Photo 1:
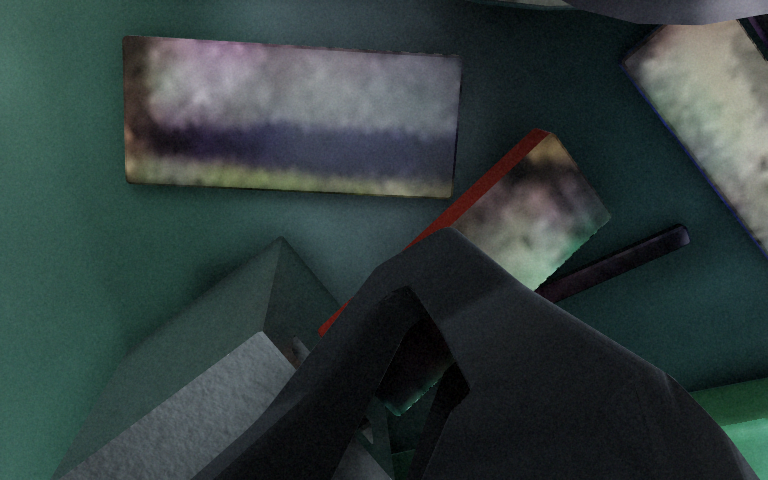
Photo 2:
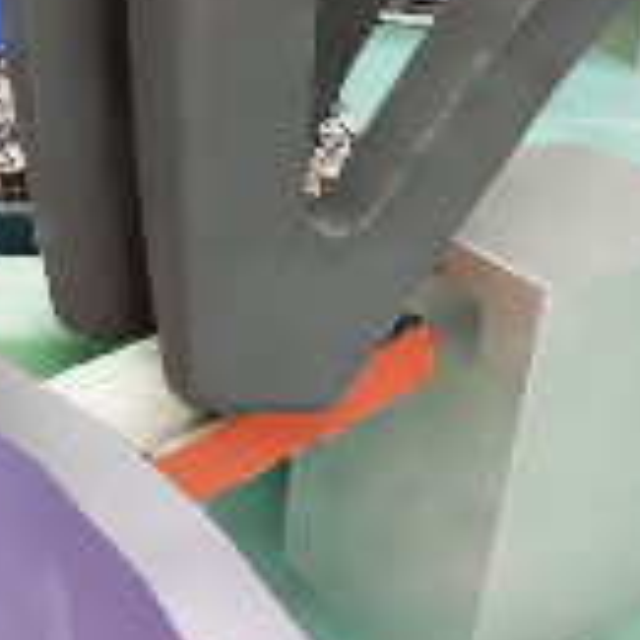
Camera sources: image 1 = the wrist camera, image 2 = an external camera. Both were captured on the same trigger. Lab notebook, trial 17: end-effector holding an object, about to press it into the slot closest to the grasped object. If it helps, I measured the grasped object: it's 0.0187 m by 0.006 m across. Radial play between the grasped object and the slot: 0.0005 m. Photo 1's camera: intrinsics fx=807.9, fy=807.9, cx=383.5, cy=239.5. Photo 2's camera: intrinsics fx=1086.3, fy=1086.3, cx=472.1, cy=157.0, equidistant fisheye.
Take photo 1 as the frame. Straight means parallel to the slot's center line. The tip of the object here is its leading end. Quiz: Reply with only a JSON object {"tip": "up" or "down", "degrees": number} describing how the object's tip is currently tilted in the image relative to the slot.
{"tip": "down", "degrees": 7}
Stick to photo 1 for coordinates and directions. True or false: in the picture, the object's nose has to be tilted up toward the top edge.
True
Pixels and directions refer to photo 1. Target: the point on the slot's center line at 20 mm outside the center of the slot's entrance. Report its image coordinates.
[439, 313]
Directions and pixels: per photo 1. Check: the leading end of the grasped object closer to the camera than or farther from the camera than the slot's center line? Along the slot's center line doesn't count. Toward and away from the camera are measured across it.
farther
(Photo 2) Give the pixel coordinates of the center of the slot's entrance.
[407, 295]
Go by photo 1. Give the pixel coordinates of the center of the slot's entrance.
[333, 389]
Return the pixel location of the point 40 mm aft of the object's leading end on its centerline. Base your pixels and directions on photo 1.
[543, 201]
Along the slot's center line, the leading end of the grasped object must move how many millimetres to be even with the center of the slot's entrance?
3.4 mm
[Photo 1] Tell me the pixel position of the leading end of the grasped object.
[357, 375]
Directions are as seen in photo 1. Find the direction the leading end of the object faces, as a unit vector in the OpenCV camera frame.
[-0.73, 0.68, -0.03]
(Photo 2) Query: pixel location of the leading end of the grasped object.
[364, 322]
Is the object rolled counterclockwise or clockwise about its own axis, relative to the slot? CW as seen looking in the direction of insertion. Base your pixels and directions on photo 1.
counterclockwise
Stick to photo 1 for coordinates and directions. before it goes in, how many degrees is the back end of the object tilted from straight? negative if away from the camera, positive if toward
-8°
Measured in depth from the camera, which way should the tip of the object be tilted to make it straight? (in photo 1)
Away from the camera
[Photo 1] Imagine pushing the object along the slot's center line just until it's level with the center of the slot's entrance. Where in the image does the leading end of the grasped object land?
[339, 388]
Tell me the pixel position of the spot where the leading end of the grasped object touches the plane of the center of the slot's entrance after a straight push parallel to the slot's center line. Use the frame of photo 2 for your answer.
[392, 316]
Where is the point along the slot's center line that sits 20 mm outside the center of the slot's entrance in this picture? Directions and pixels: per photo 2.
[224, 334]
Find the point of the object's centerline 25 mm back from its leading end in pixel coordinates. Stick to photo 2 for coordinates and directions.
[136, 429]
